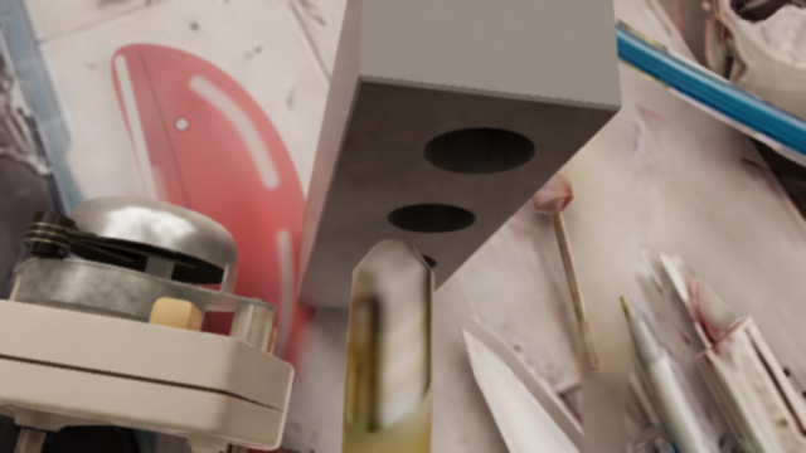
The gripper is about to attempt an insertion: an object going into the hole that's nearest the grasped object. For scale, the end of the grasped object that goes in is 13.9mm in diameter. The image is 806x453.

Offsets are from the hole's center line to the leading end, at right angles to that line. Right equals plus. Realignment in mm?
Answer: 6 mm

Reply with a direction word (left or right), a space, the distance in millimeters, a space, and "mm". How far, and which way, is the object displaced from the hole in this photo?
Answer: left 6 mm

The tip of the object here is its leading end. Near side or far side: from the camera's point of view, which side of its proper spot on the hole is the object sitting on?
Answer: Near side

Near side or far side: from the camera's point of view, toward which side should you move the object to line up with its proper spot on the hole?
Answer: Far side

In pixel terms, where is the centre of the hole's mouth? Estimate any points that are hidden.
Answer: (431, 219)

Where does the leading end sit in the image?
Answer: (394, 244)

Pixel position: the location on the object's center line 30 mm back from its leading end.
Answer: (387, 424)

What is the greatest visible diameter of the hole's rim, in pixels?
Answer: 89 px

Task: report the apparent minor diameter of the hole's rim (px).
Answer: 29 px

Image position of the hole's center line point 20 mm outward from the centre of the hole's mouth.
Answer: (430, 327)

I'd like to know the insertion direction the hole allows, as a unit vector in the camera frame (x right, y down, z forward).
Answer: [0.02, -0.95, 0.32]

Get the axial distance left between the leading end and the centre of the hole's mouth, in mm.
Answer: 7 mm

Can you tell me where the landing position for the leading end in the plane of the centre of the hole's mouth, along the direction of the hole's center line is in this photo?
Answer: (395, 208)

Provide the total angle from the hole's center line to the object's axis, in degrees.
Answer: 2°
